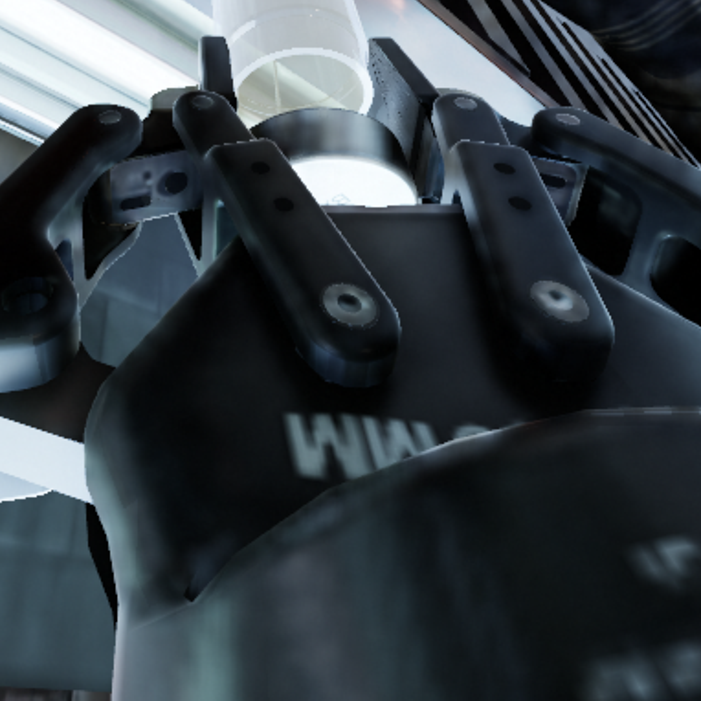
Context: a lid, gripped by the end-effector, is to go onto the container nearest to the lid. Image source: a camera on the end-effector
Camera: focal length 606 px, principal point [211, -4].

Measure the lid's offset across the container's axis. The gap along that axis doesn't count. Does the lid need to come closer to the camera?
Yes.
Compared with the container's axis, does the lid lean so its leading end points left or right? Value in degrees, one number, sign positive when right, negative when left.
0
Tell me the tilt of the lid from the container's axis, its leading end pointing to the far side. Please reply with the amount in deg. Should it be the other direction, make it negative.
1
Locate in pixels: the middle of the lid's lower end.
[310, 169]
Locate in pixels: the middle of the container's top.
[299, 101]
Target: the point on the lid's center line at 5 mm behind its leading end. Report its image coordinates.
[314, 186]
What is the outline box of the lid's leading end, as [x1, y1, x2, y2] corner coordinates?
[220, 105, 402, 222]
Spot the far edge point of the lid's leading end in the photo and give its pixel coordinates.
[320, 220]
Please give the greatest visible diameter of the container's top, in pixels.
148 px
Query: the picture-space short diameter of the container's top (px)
100 px
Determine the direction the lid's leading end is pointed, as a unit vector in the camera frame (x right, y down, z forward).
[-0.03, -0.59, 0.80]
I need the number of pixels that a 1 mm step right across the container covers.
3.9
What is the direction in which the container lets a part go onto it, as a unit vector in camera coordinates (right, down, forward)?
[-0.03, -0.61, 0.79]
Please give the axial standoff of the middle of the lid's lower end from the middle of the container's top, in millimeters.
17.5 mm
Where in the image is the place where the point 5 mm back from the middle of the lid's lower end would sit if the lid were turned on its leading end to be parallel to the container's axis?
[314, 187]
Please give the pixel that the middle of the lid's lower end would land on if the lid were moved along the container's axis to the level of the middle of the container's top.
[300, 114]
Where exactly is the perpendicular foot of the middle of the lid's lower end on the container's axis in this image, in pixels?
[309, 157]
